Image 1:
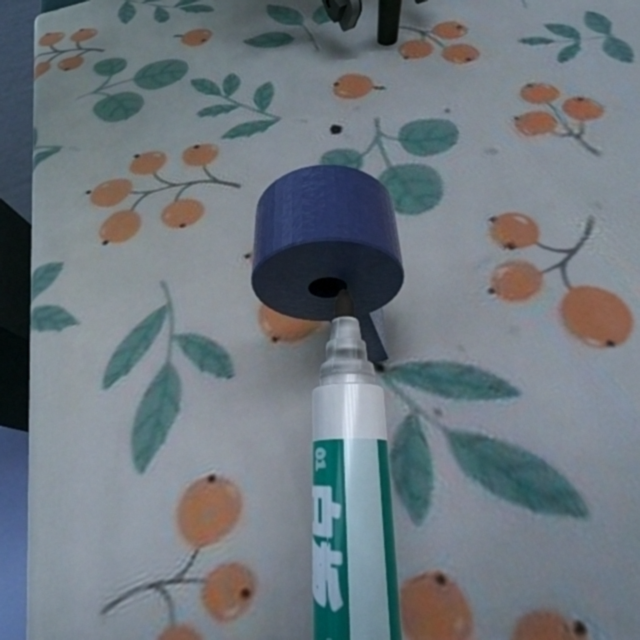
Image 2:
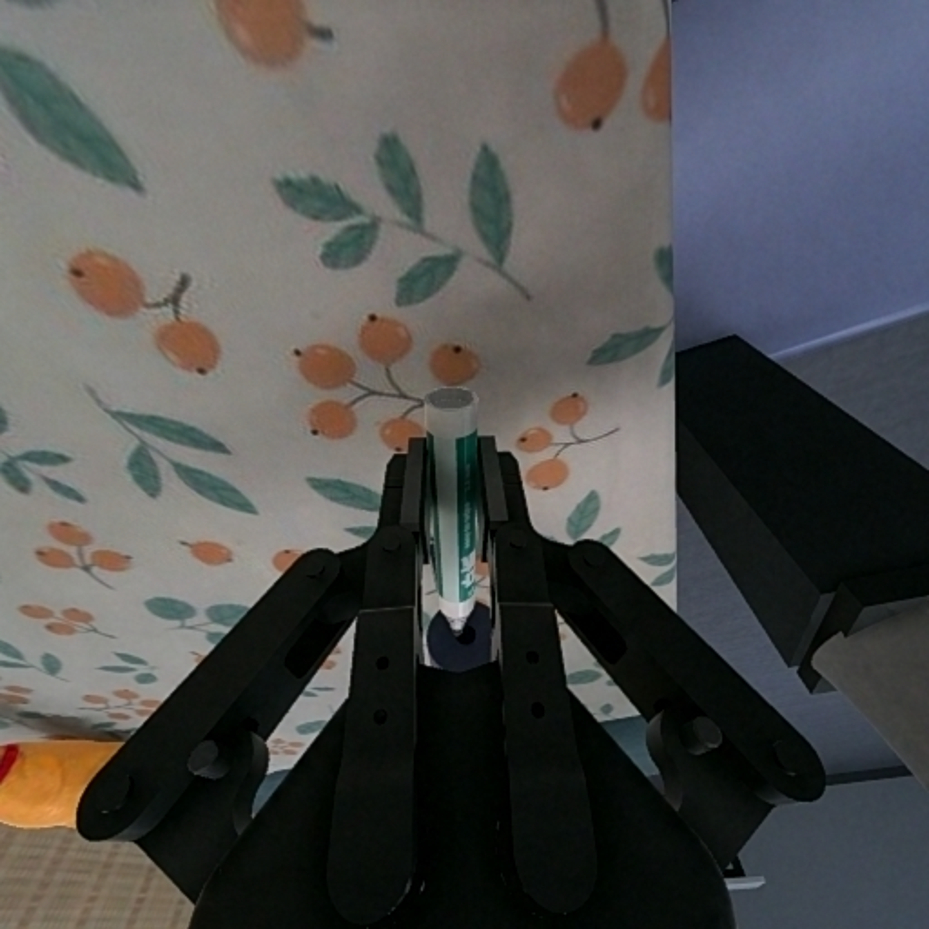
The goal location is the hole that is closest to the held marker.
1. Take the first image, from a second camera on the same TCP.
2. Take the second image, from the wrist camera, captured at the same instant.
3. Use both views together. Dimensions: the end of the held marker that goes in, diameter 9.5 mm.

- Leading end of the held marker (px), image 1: x=343, y=290
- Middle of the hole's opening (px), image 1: x=327, y=288
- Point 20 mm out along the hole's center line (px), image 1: x=330, y=361
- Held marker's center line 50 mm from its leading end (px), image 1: x=352, y=508
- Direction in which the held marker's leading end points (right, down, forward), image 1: [-0.01, -0.92, 0.39]
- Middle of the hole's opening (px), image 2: x=465, y=634
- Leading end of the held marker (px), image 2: x=457, y=633
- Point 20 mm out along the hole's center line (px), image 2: x=464, y=613
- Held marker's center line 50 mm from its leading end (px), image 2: x=455, y=567
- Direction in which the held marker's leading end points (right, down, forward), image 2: [0.01, 0.80, 0.59]
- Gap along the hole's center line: 1.0 mm
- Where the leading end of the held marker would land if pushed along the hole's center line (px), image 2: x=457, y=634
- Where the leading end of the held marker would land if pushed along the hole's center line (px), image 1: x=343, y=287
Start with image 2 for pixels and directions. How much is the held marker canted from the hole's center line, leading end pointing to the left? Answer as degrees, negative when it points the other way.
+1
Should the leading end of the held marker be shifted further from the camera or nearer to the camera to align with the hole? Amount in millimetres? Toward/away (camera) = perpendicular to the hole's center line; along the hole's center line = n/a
Nearer, 0.4 mm
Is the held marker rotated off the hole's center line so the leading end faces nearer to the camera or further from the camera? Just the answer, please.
Nearer
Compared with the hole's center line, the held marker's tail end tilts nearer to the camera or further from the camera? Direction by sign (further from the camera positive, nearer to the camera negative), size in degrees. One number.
+4
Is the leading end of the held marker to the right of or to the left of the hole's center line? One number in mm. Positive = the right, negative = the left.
-4.1
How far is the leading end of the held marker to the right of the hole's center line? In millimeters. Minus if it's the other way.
-4.1
